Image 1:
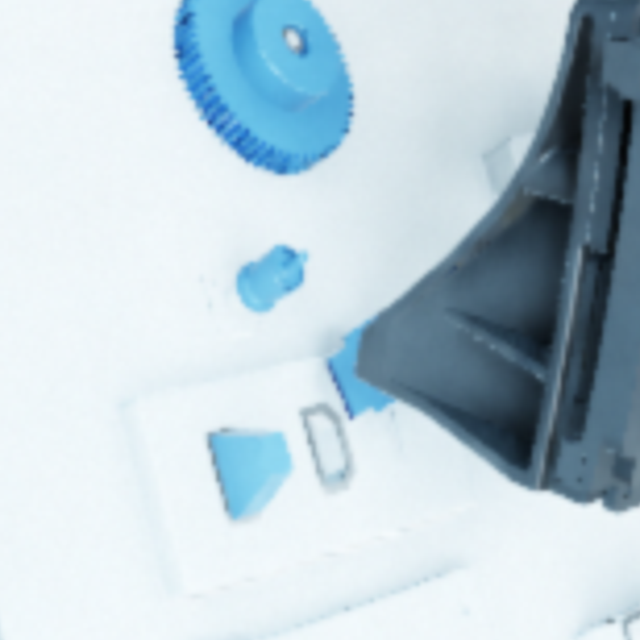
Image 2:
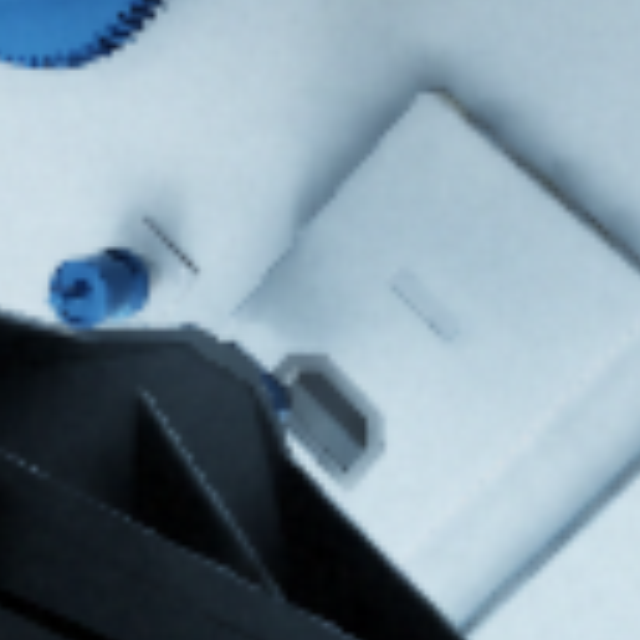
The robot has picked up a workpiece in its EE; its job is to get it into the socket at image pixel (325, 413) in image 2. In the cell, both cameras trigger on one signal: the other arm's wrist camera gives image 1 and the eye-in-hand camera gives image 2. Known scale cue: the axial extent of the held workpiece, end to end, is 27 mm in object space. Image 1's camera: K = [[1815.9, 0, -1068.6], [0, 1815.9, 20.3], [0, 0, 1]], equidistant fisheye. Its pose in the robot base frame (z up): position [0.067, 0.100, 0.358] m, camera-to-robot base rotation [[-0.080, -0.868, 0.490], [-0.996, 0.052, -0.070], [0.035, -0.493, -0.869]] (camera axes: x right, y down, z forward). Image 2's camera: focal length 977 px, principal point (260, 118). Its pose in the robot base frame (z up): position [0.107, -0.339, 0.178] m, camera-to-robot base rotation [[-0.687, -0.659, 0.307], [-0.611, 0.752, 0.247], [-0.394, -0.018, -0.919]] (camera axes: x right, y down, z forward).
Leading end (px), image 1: (346, 386)
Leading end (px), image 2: (248, 381)
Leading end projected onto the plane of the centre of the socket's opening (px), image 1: (315, 403)
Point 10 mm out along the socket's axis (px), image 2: (305, 429)
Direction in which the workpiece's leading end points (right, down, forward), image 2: [0.42, 0.07, 0.91]
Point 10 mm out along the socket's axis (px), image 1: (355, 434)
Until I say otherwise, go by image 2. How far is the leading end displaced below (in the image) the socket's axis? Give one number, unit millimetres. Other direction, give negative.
-7.5
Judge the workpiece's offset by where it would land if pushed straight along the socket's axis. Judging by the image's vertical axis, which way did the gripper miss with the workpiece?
Up
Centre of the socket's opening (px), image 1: (330, 447)
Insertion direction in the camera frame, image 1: [-0.04, 0.49, 0.87]
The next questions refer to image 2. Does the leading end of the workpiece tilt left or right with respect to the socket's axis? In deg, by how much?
1 degree right
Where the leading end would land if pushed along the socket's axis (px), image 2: (276, 365)
